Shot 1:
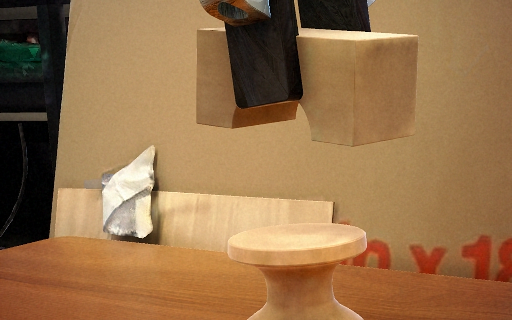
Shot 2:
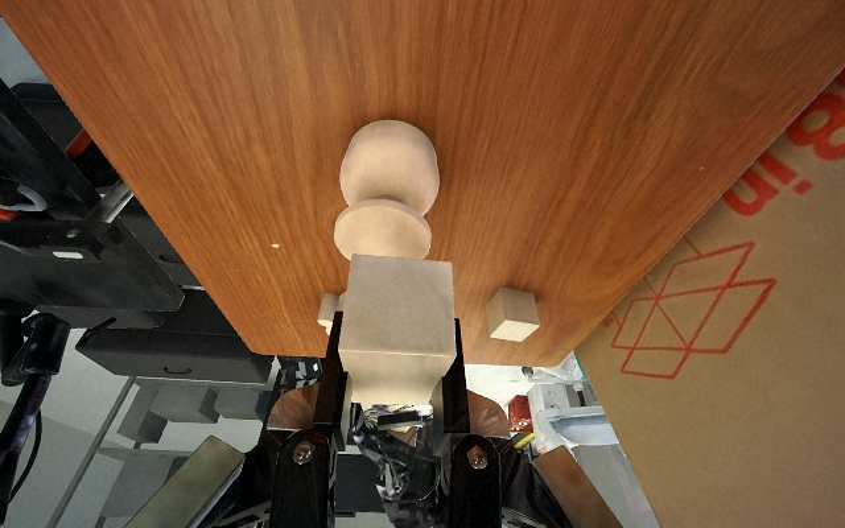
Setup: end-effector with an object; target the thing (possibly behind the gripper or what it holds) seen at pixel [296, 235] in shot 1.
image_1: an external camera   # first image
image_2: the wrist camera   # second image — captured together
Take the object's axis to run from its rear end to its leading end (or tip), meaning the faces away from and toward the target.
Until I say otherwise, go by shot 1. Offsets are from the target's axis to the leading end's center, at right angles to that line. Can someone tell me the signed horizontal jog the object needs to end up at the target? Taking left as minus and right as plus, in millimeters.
-3.7 mm
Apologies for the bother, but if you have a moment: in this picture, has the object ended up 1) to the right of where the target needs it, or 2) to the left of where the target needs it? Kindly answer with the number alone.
1
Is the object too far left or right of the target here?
right
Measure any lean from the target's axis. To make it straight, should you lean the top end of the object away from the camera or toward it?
away
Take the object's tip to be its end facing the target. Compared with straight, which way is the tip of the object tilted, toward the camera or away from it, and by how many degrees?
Away from the camera, 3°
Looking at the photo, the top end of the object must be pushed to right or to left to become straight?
left
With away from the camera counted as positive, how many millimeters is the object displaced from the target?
7.3 mm
